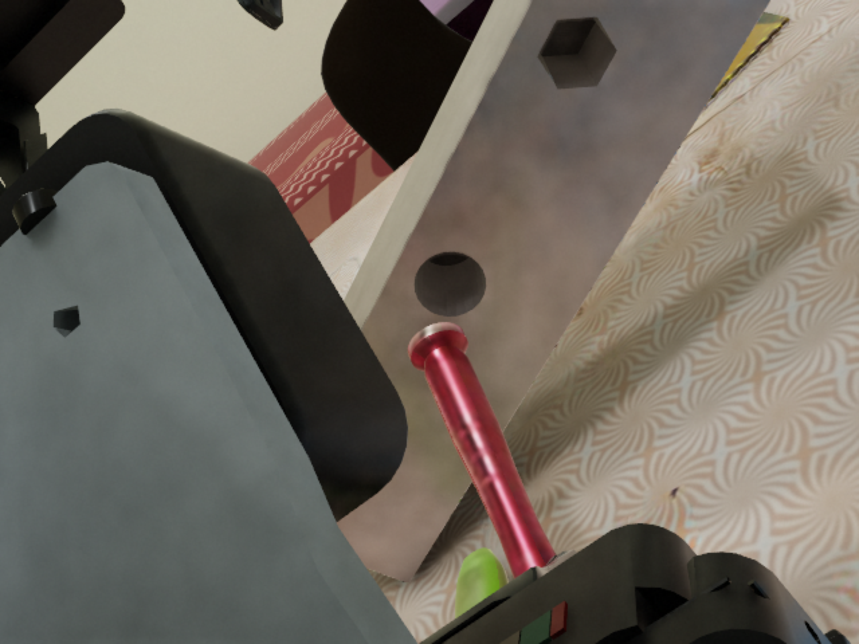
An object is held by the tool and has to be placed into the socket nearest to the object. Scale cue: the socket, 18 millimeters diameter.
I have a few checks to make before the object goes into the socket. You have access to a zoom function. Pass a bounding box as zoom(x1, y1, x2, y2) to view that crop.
zoom(200, 170, 550, 520)
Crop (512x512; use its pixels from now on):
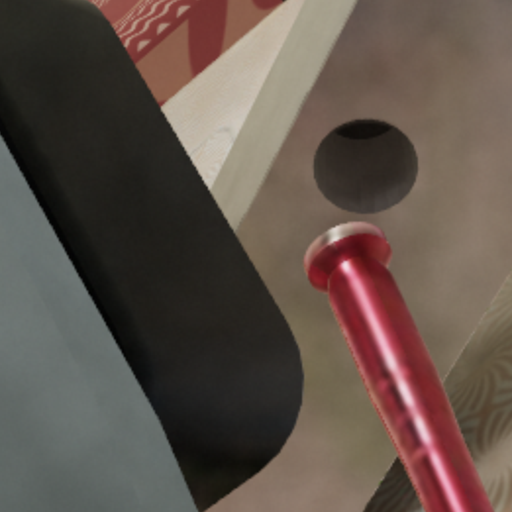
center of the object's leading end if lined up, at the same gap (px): x=371, y=251
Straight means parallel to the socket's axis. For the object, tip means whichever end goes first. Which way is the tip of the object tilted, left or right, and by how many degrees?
Left, 16 degrees
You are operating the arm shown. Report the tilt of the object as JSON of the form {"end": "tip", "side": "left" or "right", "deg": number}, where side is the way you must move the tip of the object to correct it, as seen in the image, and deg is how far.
{"end": "tip", "side": "right", "deg": 16}
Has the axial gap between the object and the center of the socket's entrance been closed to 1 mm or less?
no
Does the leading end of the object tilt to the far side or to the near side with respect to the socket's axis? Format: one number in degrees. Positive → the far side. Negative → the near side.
-20
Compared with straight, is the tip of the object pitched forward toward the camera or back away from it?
The tip is pitched forward toward the camera.
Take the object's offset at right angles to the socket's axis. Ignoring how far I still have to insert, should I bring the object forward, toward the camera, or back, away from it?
I should bring it back.
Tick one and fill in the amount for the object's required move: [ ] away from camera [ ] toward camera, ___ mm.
Away from camera, 0.8 mm
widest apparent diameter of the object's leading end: 87 px
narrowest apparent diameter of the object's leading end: 55 px
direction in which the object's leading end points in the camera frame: [-0.31, -0.70, 0.65]
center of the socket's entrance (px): x=365, y=167
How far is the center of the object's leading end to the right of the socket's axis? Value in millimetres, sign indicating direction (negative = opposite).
-4.4
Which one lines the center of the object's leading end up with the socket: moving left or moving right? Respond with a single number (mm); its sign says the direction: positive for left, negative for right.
-4.4
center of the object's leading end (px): x=343, y=248
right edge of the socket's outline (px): x=418, y=164
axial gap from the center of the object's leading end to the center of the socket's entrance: 29.9 mm
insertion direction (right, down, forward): [-0.01, -0.47, 0.88]
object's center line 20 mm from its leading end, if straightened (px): x=345, y=316
